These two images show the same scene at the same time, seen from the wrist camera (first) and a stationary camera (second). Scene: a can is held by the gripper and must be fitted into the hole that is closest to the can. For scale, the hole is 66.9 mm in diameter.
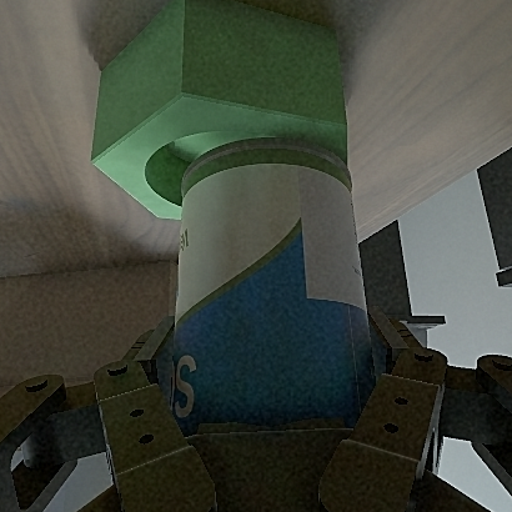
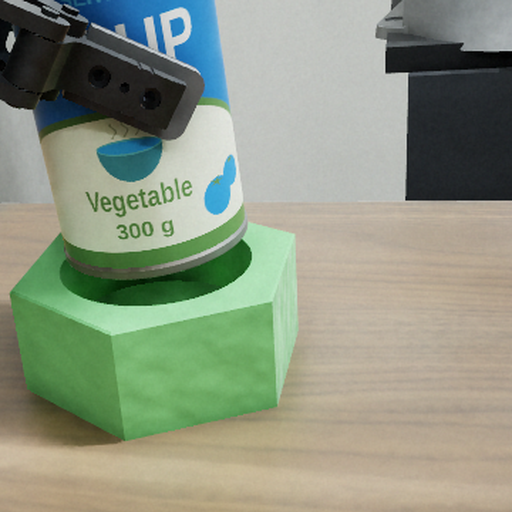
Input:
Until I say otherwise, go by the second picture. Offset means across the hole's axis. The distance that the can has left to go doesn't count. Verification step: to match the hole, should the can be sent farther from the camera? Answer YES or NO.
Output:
NO
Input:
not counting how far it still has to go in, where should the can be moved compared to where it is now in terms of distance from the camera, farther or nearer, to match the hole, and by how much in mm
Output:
nearer, 13.1 mm
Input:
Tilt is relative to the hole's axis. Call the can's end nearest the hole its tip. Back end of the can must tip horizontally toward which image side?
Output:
Right
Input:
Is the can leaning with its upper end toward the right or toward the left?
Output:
Its upper end is leaning toward the left.
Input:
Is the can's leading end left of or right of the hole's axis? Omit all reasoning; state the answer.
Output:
Right
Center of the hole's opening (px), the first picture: x=233, y=181
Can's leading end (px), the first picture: x=267, y=190
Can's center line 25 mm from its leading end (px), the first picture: x=269, y=248
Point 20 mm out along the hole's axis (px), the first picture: x=234, y=228
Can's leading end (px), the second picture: x=155, y=236
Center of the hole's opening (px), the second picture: x=154, y=261
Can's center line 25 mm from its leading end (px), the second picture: x=143, y=171
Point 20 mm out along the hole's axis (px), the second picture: x=148, y=207
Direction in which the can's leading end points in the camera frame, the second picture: [0.20, 0.87, 0.45]
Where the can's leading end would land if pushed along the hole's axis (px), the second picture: x=156, y=245
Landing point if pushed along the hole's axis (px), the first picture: x=266, y=182
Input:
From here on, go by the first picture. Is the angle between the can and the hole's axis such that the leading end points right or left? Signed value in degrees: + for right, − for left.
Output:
1
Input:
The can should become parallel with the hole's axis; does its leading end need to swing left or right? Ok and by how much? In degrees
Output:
1 degree left
